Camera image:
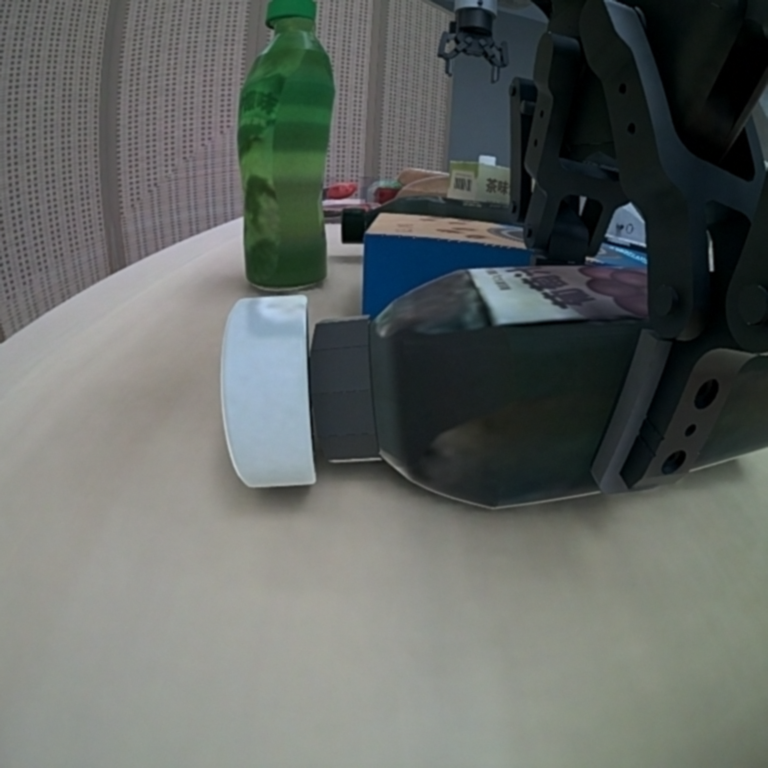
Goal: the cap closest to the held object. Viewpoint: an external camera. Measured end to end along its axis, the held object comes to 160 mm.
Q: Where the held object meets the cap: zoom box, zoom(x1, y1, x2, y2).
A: zoom(250, 180, 690, 620)
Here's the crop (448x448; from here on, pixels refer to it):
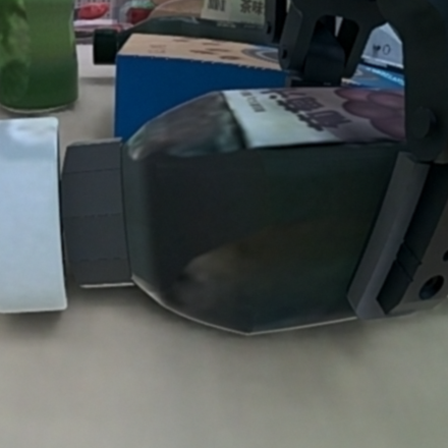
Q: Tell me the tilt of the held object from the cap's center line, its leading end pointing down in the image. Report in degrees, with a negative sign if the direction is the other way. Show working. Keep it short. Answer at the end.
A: Leading end at (79, 215)
50 mm back along its center line: (274, 198)
If it were straight, that would be at (259, 205)
The difference has a component of 6.2 px up in the image
At about 3.72 px/mm, that's 6.2 / 3.72 = 1.7 mm
Its back end leans asin(1.7 / 50) = 2° that way, so its leading end points down in the image
Final answer: 2
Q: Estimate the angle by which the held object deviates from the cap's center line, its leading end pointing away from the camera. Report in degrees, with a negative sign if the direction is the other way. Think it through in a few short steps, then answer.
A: Leading end at (79, 215)
50 mm back along its center line: (274, 198)
If it were straight, that would be at (259, 205)
The difference has a component of 19.9 px towards the camera
At about 1.77 px/mm, that's 19.9 / 1.77 = 11.2 mm
Its back end leans asin(11.2 / 50) = 13° that way, so its leading end points away from the camera
Final answer: 13
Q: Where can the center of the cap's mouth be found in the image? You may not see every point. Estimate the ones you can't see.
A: (60, 213)
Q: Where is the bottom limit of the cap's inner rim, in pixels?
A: (65, 298)
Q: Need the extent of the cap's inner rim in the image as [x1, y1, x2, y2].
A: [56, 126, 65, 299]
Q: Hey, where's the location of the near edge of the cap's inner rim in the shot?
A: (57, 213)
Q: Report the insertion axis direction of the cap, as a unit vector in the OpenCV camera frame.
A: [-0.98, 0.05, -0.17]
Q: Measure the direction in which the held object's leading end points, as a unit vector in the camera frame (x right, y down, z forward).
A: [-0.99, 0.08, 0.05]
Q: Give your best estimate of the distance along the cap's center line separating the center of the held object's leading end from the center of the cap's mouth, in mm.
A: 4.5 mm
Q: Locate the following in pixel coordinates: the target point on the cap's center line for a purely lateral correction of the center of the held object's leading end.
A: (80, 212)
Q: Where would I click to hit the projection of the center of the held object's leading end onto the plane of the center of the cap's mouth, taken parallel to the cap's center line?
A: (61, 216)
